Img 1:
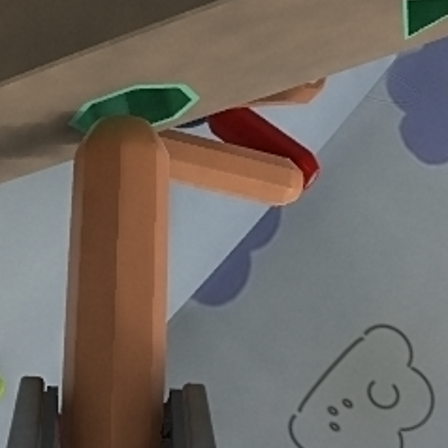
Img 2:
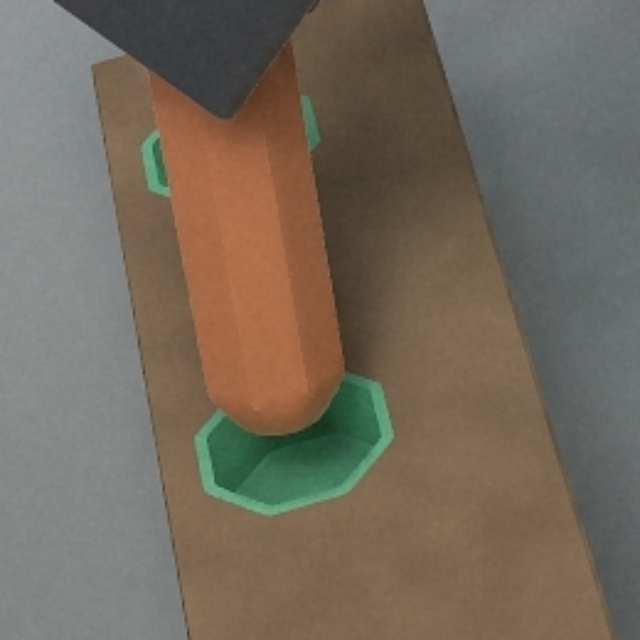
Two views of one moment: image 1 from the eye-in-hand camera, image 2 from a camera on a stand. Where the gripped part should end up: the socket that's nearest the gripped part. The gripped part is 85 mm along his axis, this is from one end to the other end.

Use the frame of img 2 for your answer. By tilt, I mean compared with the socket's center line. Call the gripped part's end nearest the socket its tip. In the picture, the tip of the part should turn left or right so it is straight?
right
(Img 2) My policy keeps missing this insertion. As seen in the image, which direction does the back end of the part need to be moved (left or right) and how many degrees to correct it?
Left, 8 degrees
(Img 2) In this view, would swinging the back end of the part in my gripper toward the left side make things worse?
No
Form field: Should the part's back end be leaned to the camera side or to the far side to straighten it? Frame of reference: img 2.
The back end should be leaned 12° to the camera side.
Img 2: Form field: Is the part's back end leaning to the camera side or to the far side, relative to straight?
The back end leans 12° to the far side.
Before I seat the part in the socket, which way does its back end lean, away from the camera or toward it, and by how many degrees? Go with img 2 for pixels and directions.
Away from the camera, by 12 degrees.
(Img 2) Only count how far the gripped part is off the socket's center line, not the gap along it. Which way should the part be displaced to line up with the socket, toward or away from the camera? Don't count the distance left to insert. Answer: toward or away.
toward
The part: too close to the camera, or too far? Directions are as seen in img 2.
Too far
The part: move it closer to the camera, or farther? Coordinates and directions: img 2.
Closer
